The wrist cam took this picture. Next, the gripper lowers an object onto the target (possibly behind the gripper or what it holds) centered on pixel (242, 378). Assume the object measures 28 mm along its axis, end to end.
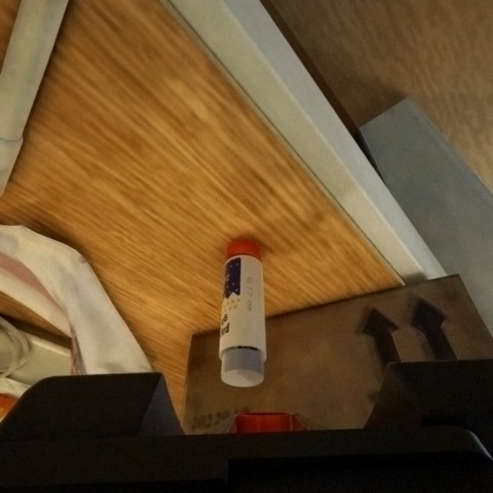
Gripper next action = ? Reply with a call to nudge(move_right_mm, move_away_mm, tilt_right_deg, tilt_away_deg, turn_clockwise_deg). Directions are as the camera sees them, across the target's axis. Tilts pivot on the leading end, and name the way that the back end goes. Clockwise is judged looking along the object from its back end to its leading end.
nudge(-10.9, 6.6, -2, -20, 0)

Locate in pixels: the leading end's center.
(264, 413)

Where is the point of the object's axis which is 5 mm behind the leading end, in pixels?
(264, 426)

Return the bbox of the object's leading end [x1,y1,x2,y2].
[235, 412, 294, 415]

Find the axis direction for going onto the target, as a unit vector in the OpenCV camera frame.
[0.02, -0.71, 0.70]

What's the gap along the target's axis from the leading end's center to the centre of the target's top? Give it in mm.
18.7 mm

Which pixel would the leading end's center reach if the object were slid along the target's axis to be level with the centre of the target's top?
(263, 373)
